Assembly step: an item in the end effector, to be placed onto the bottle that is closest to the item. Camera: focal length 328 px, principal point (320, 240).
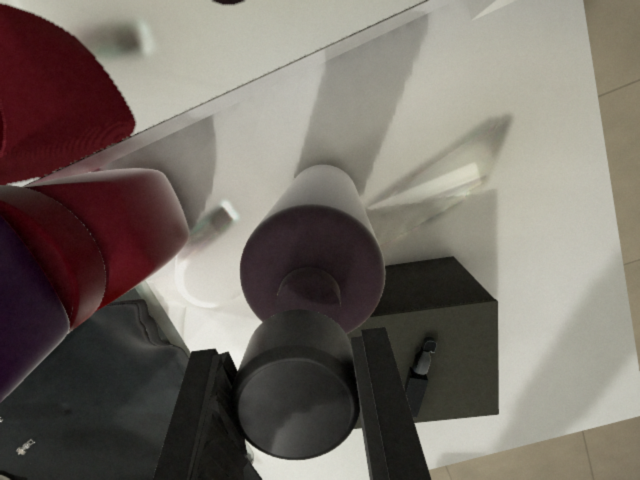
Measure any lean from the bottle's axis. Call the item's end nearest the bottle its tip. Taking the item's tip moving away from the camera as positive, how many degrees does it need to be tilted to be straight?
-5°
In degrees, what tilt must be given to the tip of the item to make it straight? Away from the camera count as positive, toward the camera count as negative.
-5°
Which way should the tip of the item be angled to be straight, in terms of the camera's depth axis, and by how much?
Toward the camera, 5°
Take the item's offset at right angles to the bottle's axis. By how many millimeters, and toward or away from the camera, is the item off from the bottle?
3 mm away from the camera.
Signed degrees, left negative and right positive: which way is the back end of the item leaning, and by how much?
+2°
